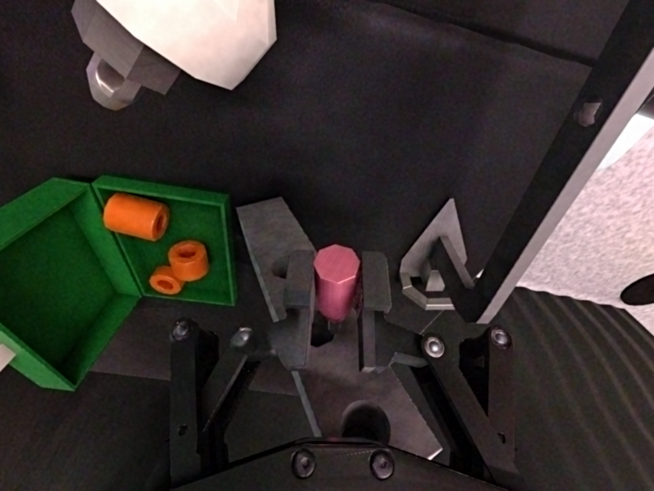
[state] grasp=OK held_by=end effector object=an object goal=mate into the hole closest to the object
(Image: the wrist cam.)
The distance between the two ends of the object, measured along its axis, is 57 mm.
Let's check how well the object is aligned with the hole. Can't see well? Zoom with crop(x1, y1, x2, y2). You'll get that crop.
crop(260, 230, 440, 410)
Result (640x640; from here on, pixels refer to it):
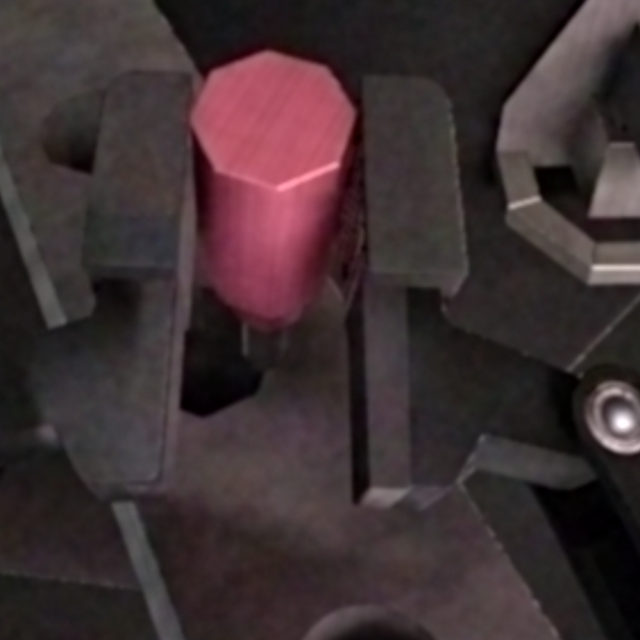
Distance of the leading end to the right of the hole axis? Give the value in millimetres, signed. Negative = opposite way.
8.3
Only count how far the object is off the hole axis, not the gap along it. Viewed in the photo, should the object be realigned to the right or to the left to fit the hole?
Left
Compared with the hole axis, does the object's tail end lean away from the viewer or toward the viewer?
Toward
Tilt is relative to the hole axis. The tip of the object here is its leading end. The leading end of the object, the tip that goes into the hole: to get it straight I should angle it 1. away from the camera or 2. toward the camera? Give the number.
2
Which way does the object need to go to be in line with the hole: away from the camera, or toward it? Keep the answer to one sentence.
It needs to go away from the camera.
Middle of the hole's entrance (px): [202, 348]
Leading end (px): [263, 363]
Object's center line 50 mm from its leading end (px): [270, 158]
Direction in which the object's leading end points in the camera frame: [0.01, 0.63, 0.78]
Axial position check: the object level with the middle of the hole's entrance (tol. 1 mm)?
Yes
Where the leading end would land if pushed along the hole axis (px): [263, 366]
